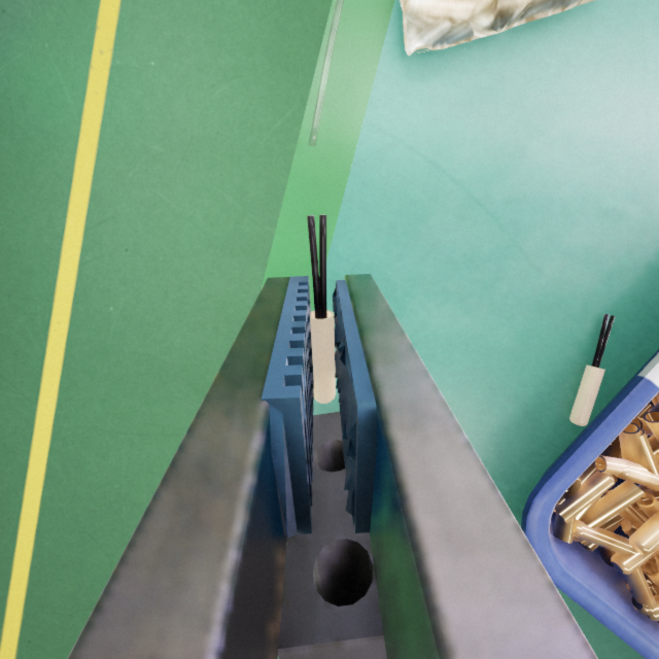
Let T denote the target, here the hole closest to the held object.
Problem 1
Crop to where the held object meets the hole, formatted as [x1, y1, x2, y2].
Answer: [180, 260, 460, 540]
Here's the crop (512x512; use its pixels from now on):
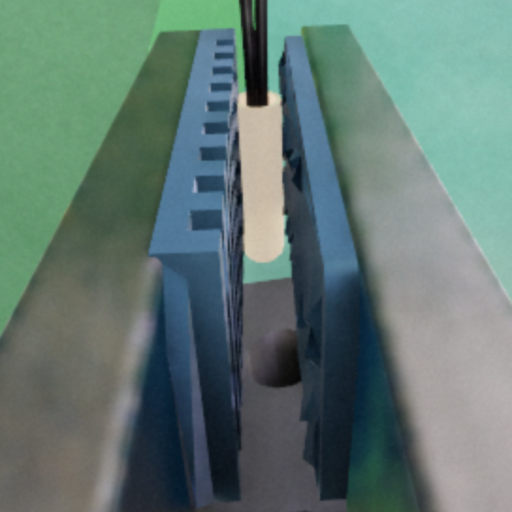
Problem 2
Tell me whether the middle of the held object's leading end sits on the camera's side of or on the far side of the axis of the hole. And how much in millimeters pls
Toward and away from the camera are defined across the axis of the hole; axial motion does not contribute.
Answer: 1.0 mm to the camera's side
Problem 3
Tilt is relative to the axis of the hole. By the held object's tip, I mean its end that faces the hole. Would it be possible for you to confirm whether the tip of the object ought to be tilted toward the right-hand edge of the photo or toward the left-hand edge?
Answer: It ought to be tilted toward the right-hand edge.
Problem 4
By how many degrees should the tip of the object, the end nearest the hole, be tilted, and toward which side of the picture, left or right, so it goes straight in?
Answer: 6° to the right
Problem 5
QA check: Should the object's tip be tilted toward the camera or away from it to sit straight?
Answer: The tip should be tilted 5° toward the camera.
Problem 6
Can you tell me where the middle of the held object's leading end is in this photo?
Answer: (263, 253)
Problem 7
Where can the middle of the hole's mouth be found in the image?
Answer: (282, 356)
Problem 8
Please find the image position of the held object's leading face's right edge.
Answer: (284, 251)
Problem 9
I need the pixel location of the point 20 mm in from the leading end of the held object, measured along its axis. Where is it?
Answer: (258, 122)
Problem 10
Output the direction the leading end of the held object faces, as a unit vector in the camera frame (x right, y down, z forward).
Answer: [0.03, 0.90, 0.44]
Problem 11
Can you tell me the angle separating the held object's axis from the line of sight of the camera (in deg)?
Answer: 52
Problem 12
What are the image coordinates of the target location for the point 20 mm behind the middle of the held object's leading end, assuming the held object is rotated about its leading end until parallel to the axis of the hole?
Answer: (240, 119)
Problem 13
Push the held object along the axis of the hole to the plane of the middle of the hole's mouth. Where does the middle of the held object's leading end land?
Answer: (282, 361)
